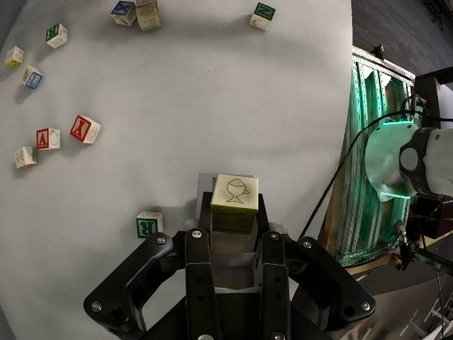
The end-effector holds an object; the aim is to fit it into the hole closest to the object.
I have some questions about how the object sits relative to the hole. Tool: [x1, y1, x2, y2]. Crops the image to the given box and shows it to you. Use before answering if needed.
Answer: [170, 170, 280, 280]
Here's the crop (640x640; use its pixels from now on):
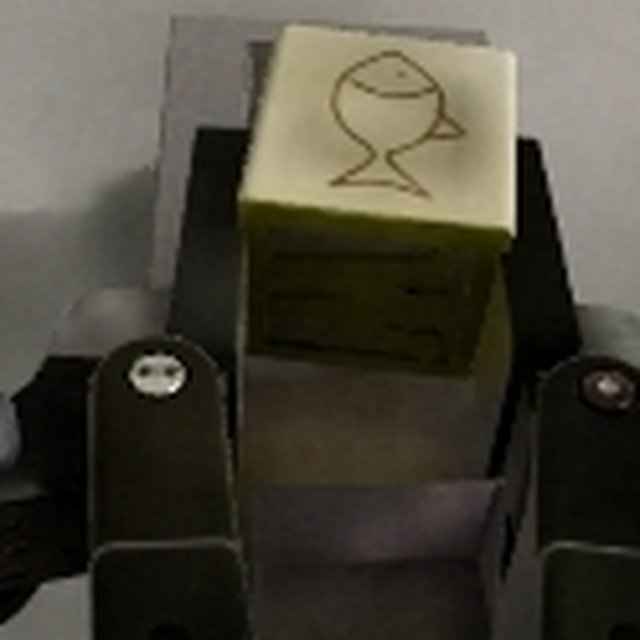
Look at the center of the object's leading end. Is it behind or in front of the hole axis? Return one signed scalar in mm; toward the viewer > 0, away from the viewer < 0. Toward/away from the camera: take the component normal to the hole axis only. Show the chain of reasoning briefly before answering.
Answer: Leading end at (365, 278), hole at (358, 294)
Gap along the axis ≈ 11.8 mm
Pushed straight in, it lands at (355, 338)
Its miss has a component of 44.3 px toward the viewer
Scale that way ≈ 5.02 px/mm
Offset = 44.3 / 5.02 = 8.8 mm
So: 8.8
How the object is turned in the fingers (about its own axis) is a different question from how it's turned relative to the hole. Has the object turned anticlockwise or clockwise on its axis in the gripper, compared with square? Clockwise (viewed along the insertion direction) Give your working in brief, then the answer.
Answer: Across its leading end, its midline runs from (253, 262) to (477, 292)
Square in the fingers, that would run from (252, 272) to (477, 282)
So it's rolled about 6° clockwise
So: Clockwise
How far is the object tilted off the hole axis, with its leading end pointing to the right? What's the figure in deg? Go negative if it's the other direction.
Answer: 0
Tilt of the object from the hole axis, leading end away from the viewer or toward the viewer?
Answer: Away
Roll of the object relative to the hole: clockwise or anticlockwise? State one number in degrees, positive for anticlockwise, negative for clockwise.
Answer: -9
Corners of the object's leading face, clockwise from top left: (270, 179), (480, 207), (473, 387), (234, 356)
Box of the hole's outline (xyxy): [246, 216, 484, 379]
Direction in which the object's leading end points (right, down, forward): [-0.08, 0.78, 0.62]
